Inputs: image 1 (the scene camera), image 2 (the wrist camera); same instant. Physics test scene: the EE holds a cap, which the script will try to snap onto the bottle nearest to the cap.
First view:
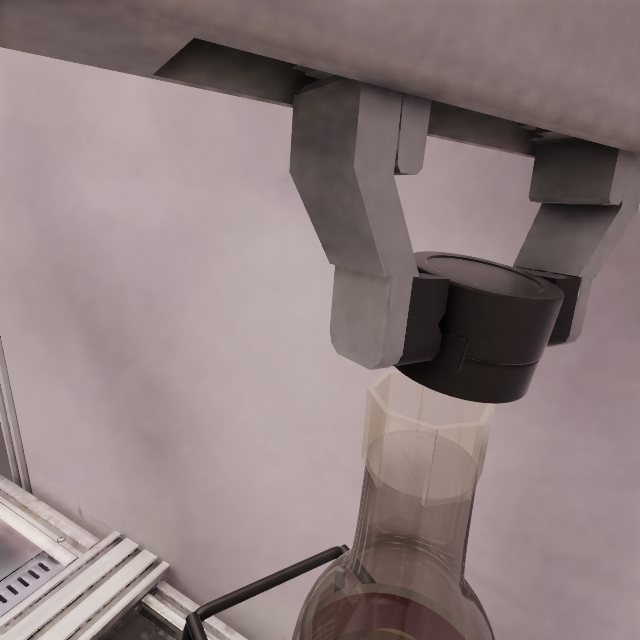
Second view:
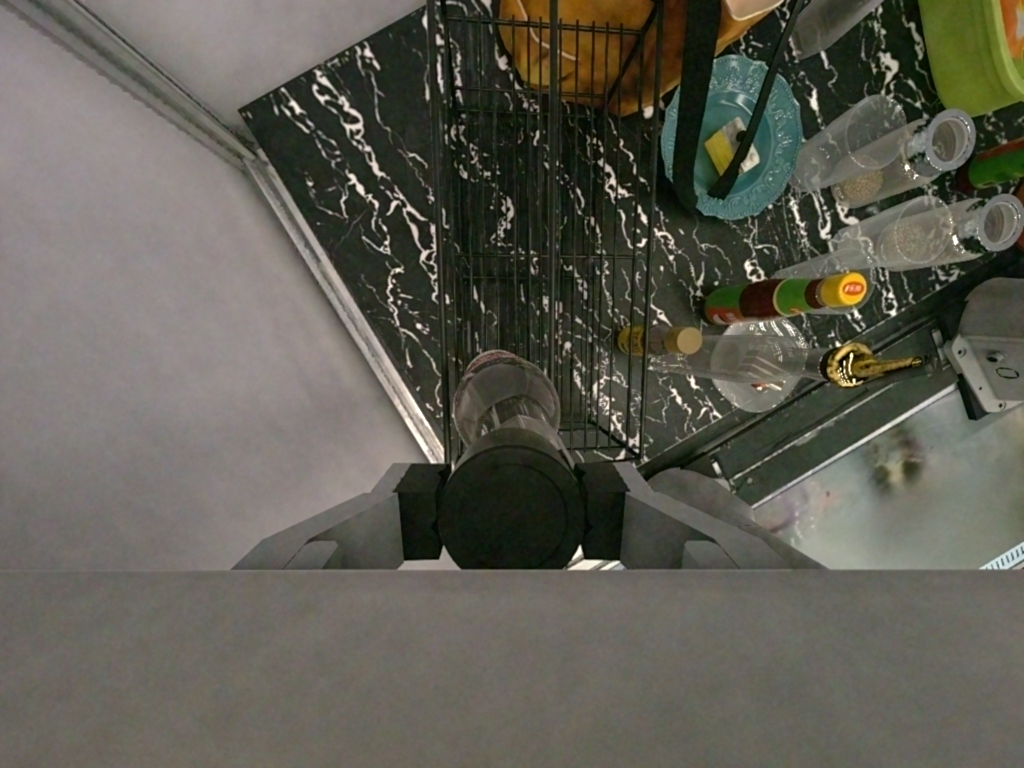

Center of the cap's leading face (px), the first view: (454, 365)
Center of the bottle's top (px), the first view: (430, 394)
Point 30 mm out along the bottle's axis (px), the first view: (448, 269)
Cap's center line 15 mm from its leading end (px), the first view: (472, 306)
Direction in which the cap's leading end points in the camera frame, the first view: [-0.17, 0.92, 0.36]
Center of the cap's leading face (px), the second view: (512, 482)
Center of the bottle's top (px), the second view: (530, 473)
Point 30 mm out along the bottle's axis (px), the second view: (549, 527)
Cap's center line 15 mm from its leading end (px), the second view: (511, 504)
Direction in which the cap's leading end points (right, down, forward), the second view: [0.01, -0.05, 1.00]
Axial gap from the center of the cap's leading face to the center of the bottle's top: 6 mm
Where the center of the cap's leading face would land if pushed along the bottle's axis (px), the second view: (510, 474)
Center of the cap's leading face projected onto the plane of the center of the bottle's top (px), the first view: (450, 389)
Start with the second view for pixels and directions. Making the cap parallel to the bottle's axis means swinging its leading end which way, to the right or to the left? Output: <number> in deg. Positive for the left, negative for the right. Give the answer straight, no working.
4
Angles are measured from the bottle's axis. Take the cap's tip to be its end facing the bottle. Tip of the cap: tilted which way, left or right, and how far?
4° to the right
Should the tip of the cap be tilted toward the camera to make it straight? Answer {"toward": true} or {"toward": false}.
{"toward": true}
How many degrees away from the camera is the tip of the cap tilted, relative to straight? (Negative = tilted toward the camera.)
6°
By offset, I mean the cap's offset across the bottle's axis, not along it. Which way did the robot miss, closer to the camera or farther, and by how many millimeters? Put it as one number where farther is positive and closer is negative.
-2 mm
